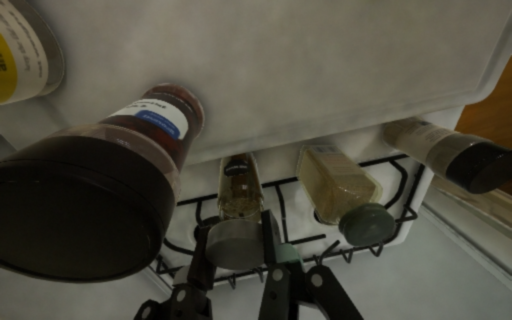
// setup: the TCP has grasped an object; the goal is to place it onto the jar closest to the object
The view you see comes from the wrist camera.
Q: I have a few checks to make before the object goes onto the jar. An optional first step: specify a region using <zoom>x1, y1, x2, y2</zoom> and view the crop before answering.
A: <zoom>200, 180, 300, 280</zoom>
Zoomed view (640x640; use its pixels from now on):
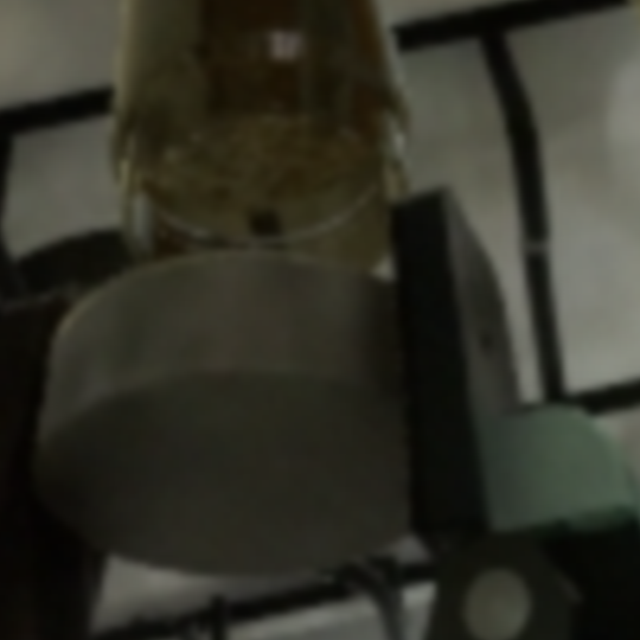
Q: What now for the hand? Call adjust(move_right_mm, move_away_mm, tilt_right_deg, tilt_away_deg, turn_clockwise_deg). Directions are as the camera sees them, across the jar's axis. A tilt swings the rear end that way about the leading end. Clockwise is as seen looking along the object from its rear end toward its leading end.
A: adjust(3.1, 3.0, 5, -5, 0)
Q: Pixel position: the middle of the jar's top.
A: (268, 216)
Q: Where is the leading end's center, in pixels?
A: (251, 366)
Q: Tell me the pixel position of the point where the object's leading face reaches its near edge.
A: (241, 245)
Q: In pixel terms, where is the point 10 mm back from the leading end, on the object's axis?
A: (248, 454)
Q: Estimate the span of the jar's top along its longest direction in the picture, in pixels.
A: 291
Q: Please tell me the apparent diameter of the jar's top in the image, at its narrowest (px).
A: 202
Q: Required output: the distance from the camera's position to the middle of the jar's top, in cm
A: 16.1 cm
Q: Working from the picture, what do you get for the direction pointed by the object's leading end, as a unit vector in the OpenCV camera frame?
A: [-0.04, -0.59, 0.81]
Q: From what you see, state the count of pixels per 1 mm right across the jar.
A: 7.5
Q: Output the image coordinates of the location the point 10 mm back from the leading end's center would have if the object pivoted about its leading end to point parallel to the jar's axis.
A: (255, 449)
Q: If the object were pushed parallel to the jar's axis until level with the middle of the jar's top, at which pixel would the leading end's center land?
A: (244, 202)
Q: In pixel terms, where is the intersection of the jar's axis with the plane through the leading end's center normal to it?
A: (279, 380)
